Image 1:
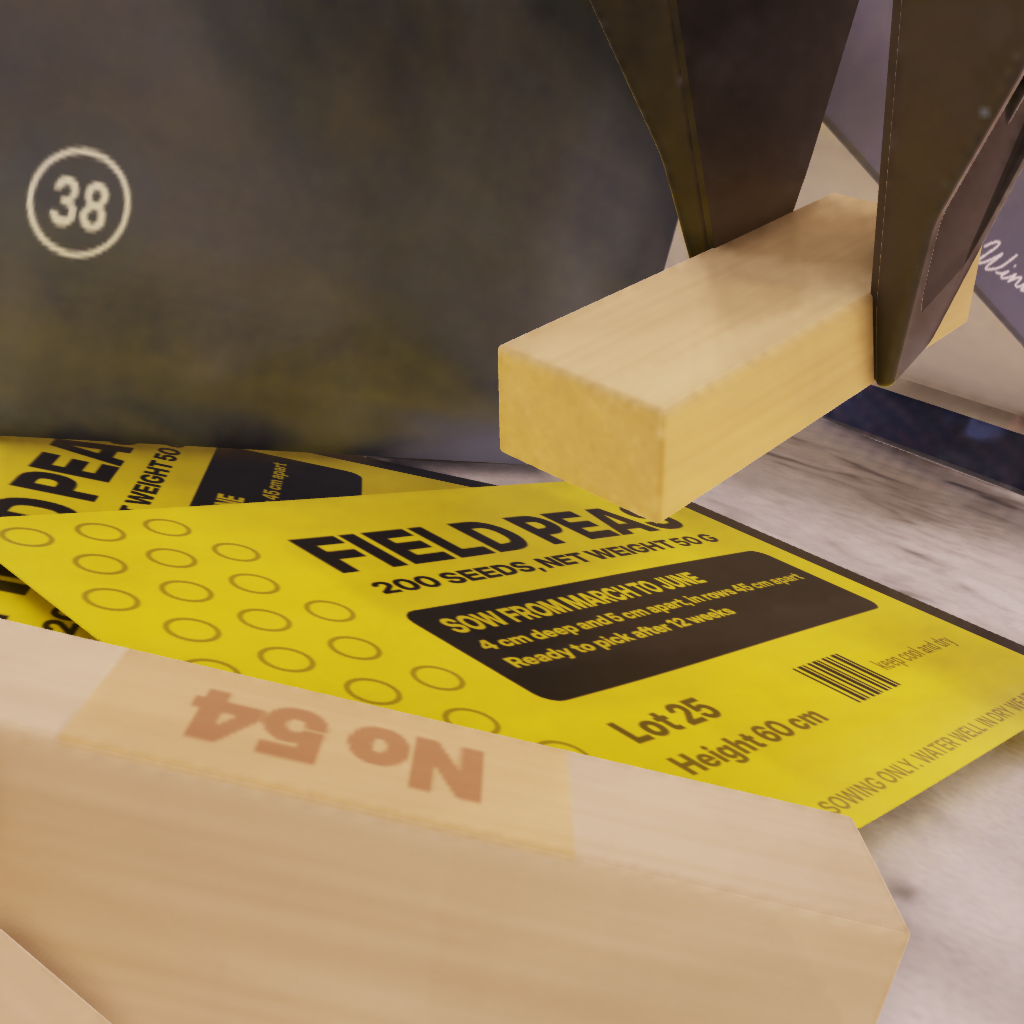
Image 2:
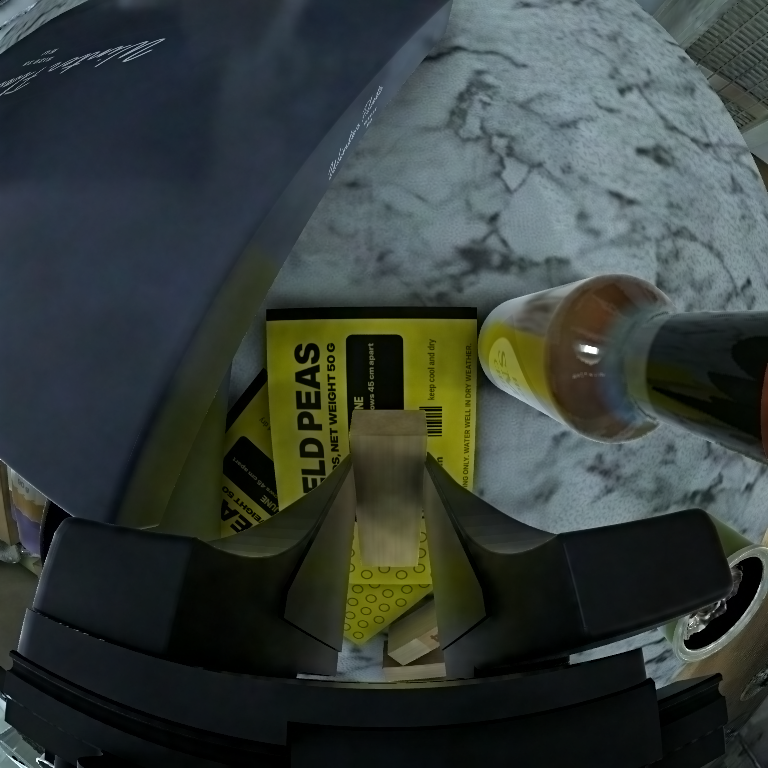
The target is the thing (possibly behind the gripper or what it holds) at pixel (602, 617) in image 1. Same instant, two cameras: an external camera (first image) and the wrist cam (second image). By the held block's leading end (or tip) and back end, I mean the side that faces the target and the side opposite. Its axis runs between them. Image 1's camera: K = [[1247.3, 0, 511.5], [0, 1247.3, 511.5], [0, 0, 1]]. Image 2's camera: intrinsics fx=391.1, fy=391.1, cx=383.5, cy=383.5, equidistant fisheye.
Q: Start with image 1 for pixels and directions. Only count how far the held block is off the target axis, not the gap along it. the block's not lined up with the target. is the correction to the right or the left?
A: to the left

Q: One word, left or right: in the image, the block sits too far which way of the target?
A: right

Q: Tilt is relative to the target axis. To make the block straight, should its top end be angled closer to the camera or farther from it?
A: It should be angled farther from the camera.

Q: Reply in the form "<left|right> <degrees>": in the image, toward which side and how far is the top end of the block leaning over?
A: left 11

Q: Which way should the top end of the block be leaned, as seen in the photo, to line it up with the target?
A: Right

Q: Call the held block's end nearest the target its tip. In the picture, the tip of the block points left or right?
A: right
